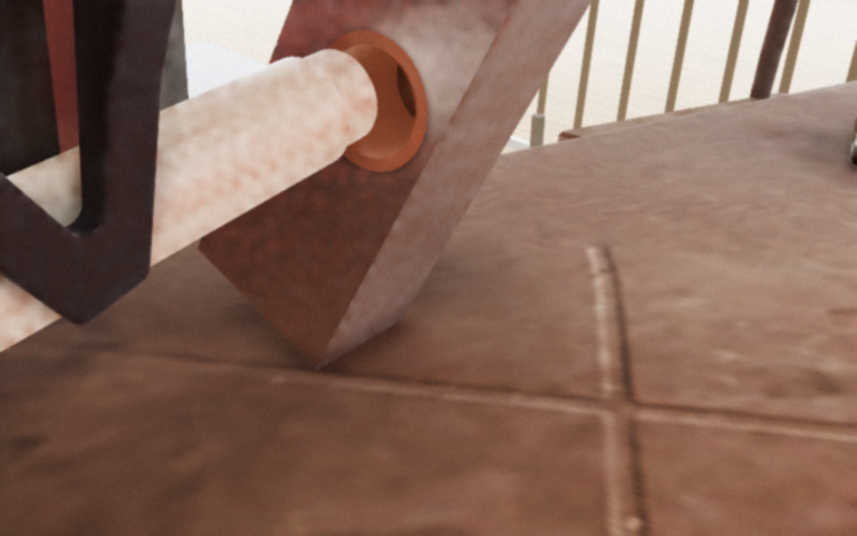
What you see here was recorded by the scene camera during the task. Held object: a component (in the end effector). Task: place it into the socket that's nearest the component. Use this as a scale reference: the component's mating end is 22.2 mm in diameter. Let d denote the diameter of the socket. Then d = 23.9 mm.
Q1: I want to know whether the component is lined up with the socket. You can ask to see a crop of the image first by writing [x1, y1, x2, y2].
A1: [70, 0, 470, 400]
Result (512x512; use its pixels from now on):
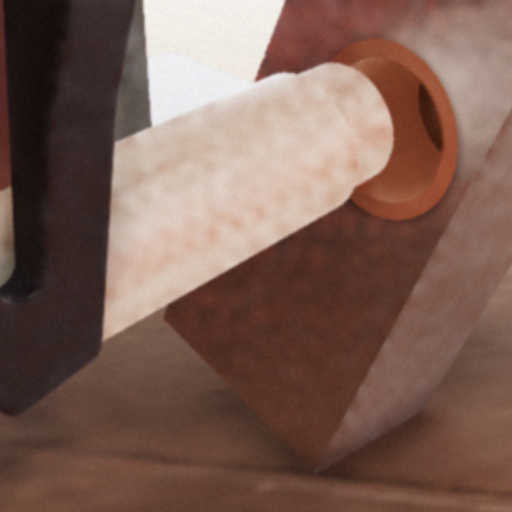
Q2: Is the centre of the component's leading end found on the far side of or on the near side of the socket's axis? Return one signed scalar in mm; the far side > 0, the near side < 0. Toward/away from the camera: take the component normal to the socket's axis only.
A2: -1.2
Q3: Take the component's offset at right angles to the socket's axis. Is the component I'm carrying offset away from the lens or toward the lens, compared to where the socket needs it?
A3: It's offset toward the lens.
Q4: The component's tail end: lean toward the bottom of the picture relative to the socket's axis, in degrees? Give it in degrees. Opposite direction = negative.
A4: +8
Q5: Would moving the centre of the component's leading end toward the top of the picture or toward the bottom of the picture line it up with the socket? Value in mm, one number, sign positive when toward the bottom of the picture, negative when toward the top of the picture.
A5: +3.3
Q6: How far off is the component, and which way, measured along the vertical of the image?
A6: 3.3 mm toward the top
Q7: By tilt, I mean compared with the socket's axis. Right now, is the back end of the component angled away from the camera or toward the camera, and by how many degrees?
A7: Away from the camera, 7 degrees
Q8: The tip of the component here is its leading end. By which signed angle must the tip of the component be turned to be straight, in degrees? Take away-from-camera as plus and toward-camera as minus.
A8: +7°
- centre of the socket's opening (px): (383, 131)
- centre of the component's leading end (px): (351, 119)
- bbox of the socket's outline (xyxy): [328, 57, 442, 202]
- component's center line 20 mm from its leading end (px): (259, 164)
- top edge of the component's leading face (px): (327, 61)
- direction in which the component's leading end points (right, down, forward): [0.63, -0.45, 0.64]
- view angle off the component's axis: 49°
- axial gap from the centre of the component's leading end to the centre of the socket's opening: 8.2 mm
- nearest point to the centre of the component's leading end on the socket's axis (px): (352, 141)
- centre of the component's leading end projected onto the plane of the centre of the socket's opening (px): (383, 110)
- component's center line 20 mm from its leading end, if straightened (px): (263, 143)
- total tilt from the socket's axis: 11°
